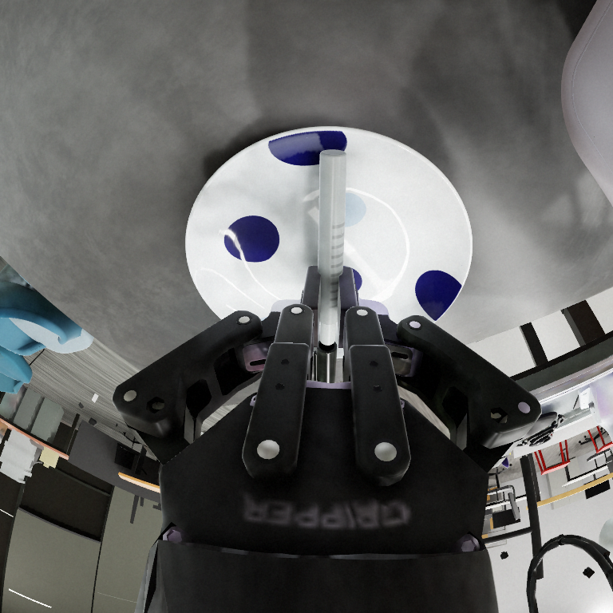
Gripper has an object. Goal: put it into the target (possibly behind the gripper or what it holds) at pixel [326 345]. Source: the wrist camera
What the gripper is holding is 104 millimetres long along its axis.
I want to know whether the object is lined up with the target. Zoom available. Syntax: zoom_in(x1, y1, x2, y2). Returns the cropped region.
zoom_in(280, 280, 380, 380)
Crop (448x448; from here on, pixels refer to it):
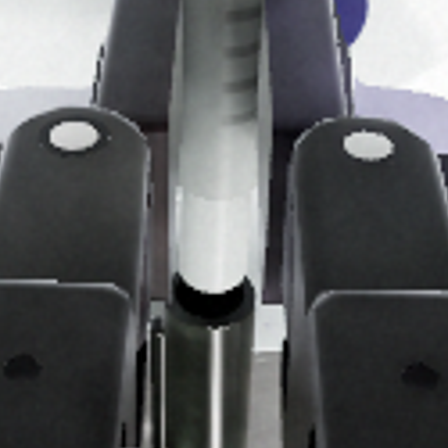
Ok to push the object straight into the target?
Not yet. Swing the object's rear end 5 degrees away from the viewer, pivoting on its leading end. Then guide it straight in.
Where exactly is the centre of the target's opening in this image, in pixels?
(209, 293)
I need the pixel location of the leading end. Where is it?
(212, 266)
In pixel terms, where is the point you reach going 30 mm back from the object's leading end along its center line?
(220, 90)
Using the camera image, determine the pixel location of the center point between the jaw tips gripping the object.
(221, 19)
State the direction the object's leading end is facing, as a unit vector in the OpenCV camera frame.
[0.02, 0.73, 0.68]
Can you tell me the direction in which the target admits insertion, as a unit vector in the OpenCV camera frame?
[0.02, 0.79, 0.61]
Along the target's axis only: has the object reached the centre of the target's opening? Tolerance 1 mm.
no
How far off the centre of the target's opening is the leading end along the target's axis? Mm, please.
5 mm
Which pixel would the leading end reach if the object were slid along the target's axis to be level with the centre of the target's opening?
(211, 294)
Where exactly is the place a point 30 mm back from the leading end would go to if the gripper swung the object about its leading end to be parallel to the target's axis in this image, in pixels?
(220, 74)
